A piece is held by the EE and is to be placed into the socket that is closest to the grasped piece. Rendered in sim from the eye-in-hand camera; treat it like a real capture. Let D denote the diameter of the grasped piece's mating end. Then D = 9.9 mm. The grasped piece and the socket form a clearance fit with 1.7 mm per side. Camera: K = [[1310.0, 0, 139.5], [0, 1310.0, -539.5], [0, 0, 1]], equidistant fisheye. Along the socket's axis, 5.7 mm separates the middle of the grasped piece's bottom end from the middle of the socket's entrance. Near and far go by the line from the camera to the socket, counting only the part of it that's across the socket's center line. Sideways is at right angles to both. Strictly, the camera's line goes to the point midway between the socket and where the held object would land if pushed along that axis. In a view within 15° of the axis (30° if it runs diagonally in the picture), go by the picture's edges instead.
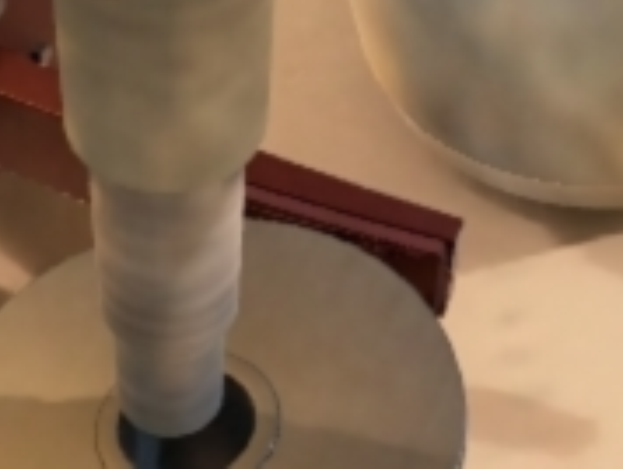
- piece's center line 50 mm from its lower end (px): [165, 71]
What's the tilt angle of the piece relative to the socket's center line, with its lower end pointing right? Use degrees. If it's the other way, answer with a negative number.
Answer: -11
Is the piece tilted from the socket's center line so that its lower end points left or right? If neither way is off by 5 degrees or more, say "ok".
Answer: left
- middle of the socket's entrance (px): [186, 422]
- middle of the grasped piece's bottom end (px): [170, 398]
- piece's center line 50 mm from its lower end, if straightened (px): [20, 79]
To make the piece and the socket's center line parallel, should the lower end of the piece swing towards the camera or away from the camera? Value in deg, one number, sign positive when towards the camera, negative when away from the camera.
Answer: 4
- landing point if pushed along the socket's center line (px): [182, 423]
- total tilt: 12 degrees
